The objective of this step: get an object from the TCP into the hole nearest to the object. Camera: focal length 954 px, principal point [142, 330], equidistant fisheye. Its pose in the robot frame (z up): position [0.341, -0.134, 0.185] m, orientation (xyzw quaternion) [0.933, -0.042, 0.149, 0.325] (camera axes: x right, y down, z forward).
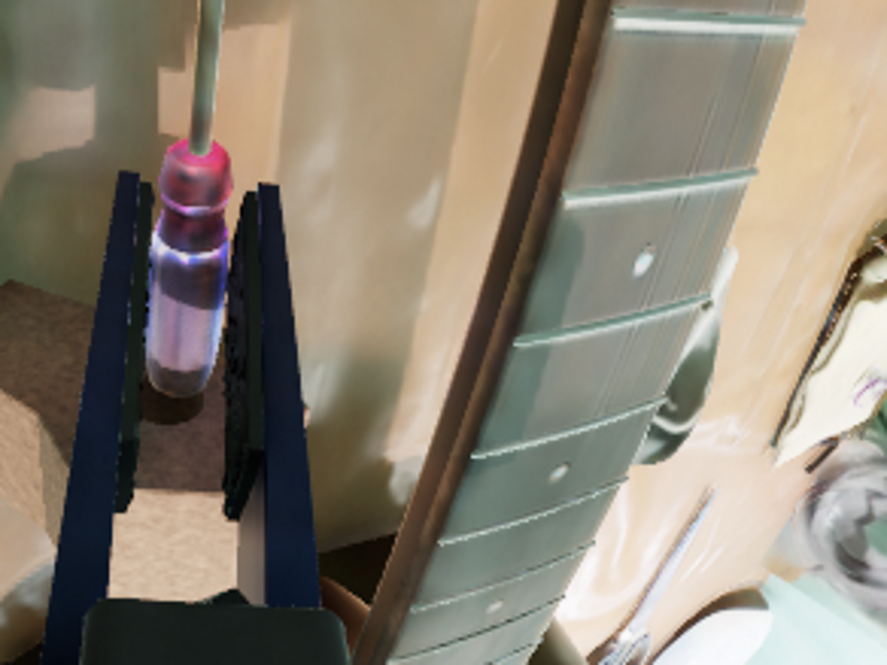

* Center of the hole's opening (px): [166, 398]
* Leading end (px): [178, 378]
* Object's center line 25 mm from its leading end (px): [186, 290]
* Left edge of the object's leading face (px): [148, 376]
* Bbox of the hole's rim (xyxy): [128, 374, 204, 425]
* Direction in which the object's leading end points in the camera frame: [-0.03, 0.70, 0.71]
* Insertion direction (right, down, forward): [-0.02, 0.78, 0.62]

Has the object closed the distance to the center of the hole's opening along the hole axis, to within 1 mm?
Yes
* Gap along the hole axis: 0.07 cm
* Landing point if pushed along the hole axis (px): [178, 381]
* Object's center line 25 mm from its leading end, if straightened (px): [183, 280]

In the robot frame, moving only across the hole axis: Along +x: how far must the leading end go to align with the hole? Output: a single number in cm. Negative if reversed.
-0.41

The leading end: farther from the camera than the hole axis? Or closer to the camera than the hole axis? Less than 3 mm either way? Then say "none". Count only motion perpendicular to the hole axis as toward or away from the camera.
Farther

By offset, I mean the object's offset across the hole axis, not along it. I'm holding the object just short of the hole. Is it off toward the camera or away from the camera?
It's off away from the camera.

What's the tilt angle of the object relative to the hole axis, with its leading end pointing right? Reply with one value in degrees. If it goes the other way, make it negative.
-1

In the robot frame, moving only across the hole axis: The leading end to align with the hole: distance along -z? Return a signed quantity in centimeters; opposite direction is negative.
-0.44

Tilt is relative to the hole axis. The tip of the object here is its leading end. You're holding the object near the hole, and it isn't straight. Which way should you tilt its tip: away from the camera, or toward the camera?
toward

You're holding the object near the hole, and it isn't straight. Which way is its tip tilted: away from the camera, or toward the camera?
away

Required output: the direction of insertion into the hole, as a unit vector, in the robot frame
[0.00, -1.00, 0.00]

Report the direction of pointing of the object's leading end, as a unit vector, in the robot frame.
[0.02, -0.99, -0.13]

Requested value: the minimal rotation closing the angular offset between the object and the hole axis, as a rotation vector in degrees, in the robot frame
[-7, 0, -1]
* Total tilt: 7 degrees
